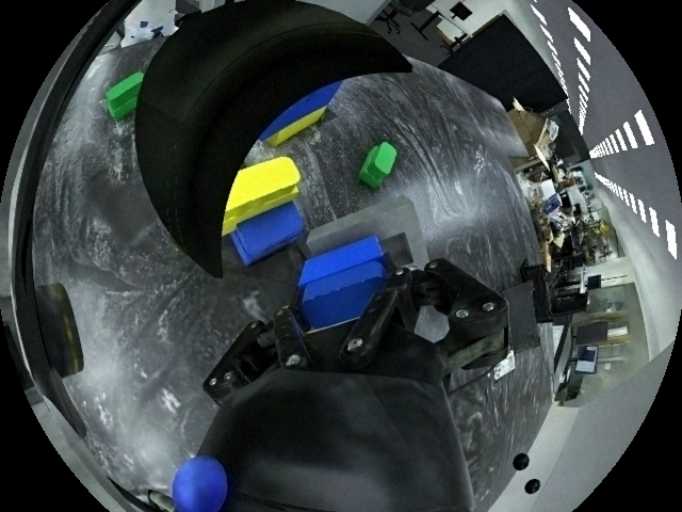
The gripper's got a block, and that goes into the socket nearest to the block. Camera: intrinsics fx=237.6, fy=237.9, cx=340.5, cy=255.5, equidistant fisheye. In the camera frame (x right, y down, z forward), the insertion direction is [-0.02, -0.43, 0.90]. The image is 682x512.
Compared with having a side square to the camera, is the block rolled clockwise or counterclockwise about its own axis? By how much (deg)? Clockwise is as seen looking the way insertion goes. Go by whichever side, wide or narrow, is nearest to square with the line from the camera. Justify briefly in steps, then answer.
Across its leading end, its midline runs from (312, 276) to (381, 251)
Square to the camera, that would run from (309, 265) to (383, 262)
So it's rolled about 19° counterclockwise
So: Counterclockwise, 19°
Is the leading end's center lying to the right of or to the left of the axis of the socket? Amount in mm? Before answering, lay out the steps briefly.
Leading end at (346, 264), socket at (376, 260)
Gap along the axis ≈ 8.7 mm
Pushed straight in, it lands at (345, 259)
Its miss has a component of 29.5 px left
Scale that way ≈ 1.13 px/mm
Offset = 29.5 / 1.13 = 26.1 mm
So: Left, 26.1 mm
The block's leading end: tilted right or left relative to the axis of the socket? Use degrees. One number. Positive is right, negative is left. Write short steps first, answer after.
Leading end at (346, 264)
50 mm back along its center line: (347, 298)
If it were straight, that would be at (348, 298)
The difference has a component of 1.1 px left
At about 1.5 px/mm, that's 1.1 / 1.5 = 0.7 mm
Its back end leans asin(0.7 / 50) = 1° that way, so its leading end points right
So: 1
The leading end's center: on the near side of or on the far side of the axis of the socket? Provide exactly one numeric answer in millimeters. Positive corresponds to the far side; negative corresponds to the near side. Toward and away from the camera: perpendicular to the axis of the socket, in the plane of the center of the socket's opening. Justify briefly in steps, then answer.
Leading end at (346, 264), socket at (376, 260)
Gap along the axis ≈ 8.7 mm
Pushed straight in, it lands at (345, 259)
Its miss has a component of 6.8 px to the near side
Scale that way ≈ 1.01 px/mm
Offset = 6.8 / 1.01 = 6.7 mm
So: -6.7
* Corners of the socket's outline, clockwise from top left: (335, 257), (404, 231), (413, 262), (349, 286)
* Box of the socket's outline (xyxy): [335, 231, 413, 286]
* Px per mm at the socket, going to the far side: 1.0
